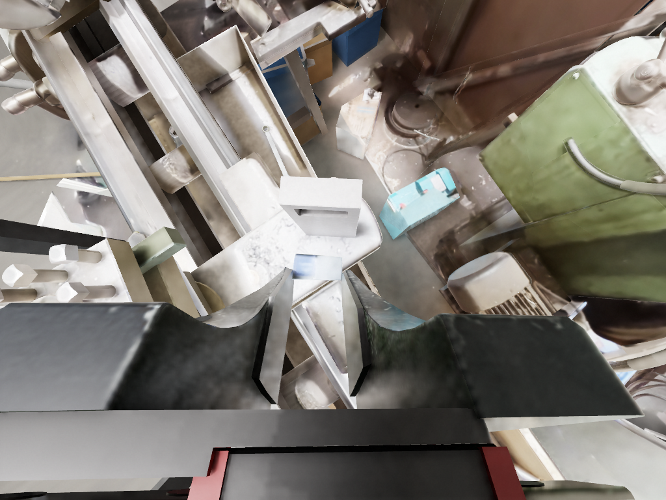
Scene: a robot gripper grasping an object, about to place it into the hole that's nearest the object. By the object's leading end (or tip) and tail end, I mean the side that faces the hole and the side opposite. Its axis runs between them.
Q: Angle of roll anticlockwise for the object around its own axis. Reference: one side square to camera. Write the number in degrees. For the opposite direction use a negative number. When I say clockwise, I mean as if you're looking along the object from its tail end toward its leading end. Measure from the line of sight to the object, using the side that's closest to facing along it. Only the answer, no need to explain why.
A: 0
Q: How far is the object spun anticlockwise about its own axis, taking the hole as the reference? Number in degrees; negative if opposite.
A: -7
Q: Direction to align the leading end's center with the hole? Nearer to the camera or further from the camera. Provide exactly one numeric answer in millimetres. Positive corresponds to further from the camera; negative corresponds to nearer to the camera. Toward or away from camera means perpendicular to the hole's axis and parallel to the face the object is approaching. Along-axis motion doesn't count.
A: -11.3
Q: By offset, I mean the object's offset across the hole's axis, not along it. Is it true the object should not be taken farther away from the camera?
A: Yes
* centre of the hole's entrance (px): (321, 213)
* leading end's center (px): (318, 255)
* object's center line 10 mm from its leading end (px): (317, 271)
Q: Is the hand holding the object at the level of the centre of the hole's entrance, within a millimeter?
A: no
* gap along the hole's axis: 23.6 mm
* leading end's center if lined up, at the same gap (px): (318, 253)
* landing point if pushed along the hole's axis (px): (321, 218)
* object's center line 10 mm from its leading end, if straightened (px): (317, 271)
